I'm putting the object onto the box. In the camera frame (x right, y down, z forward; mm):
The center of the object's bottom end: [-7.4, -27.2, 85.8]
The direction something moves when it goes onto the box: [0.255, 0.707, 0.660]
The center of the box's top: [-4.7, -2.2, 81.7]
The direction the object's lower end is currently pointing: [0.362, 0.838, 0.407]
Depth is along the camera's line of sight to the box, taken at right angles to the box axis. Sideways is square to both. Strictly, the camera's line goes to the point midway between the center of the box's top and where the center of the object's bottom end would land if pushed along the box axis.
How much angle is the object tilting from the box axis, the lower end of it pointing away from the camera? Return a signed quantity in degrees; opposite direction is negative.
-17
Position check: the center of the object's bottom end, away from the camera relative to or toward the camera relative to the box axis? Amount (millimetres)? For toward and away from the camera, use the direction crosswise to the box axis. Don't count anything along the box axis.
Away, 19.2 mm
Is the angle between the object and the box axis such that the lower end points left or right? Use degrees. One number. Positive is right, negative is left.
3
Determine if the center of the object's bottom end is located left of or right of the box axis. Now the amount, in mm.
Right, 6.2 mm
